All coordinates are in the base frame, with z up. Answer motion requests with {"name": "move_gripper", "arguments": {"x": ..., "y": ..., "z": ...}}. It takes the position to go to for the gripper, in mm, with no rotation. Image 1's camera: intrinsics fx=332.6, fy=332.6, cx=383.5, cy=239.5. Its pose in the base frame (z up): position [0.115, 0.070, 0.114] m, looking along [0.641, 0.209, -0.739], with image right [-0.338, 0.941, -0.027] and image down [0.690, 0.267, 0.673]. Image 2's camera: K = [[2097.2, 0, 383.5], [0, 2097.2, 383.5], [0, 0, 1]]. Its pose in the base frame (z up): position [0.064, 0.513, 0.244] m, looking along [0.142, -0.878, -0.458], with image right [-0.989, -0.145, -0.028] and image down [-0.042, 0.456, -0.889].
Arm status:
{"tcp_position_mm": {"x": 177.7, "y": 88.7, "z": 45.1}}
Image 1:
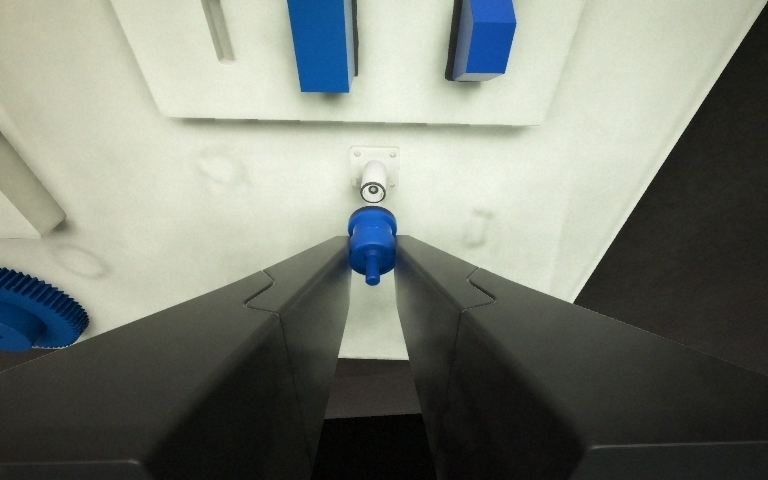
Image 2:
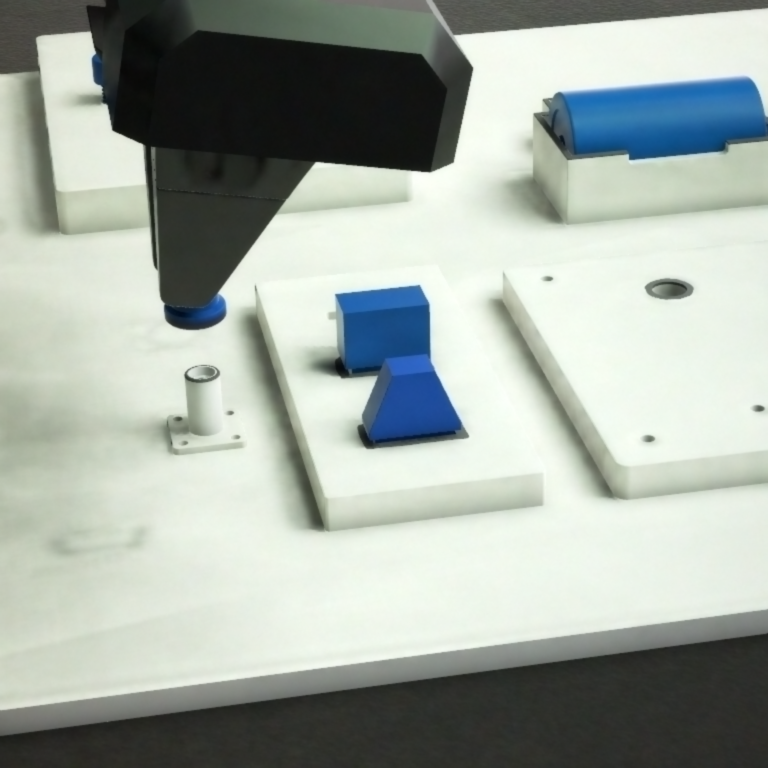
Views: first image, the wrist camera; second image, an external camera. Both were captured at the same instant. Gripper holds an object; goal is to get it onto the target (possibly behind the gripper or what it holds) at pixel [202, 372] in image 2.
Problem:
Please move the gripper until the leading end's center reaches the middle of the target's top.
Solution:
{"name": "move_gripper", "arguments": {"x": 177.5, "y": 88.0, "z": 30.1}}
